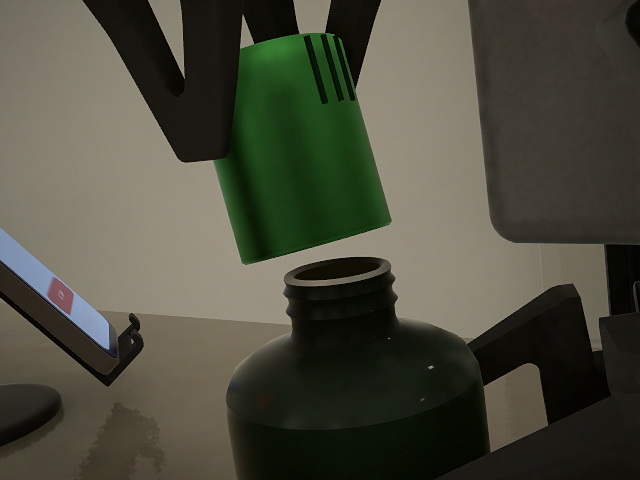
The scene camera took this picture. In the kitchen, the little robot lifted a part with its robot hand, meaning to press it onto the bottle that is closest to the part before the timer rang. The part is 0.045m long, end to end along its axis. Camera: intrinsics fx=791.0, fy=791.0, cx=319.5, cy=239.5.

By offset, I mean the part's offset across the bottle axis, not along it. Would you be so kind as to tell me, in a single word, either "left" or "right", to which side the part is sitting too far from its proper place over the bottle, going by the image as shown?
left

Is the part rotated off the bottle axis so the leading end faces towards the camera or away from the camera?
Towards

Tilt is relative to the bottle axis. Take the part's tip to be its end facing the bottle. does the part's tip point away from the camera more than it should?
no

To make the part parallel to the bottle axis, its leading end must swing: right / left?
Left

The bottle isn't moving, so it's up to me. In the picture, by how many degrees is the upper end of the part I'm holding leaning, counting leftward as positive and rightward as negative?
8°

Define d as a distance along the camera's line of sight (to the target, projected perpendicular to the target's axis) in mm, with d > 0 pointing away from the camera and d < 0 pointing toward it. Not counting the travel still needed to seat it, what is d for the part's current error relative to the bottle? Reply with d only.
4.2

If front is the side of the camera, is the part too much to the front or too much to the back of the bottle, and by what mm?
Too much to the back, 4.2 mm.
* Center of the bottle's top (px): (336, 268)
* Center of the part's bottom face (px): (317, 244)
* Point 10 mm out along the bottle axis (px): (331, 225)
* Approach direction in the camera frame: [0.13, 0.98, 0.16]
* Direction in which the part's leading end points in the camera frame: [0.27, 0.96, 0.02]
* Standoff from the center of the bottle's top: 5.4 mm
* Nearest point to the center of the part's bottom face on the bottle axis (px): (333, 245)
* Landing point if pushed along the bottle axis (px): (320, 266)
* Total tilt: 12 deg
